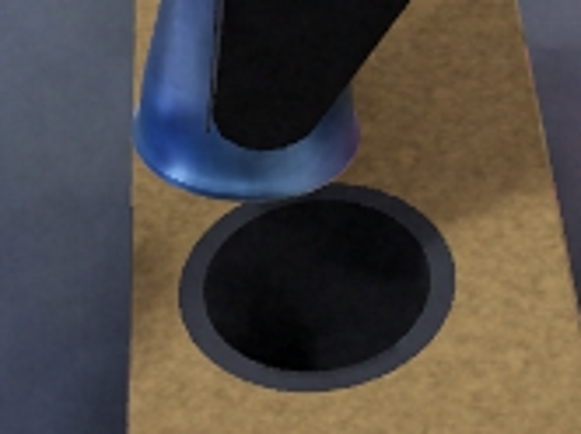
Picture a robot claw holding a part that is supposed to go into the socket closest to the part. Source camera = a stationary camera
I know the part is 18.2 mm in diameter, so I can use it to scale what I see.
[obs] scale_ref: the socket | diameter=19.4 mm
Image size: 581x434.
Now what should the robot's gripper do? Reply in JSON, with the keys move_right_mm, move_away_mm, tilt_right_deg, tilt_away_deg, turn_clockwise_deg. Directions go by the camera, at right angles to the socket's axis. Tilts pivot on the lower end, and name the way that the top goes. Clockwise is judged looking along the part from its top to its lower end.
{"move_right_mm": 4.1, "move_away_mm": -1.9, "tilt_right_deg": -8, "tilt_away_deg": -8, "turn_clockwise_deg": 0}

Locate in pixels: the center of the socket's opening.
(316, 282)

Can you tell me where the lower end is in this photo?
(246, 133)

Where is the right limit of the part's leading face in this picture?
(358, 130)

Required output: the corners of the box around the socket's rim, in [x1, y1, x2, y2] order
[203, 200, 430, 371]

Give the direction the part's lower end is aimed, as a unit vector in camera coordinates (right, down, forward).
[-0.05, 0.81, 0.58]

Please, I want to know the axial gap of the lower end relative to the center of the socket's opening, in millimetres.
16.8

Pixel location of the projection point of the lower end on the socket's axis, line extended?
(299, 142)

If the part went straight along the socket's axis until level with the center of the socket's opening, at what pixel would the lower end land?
(267, 273)
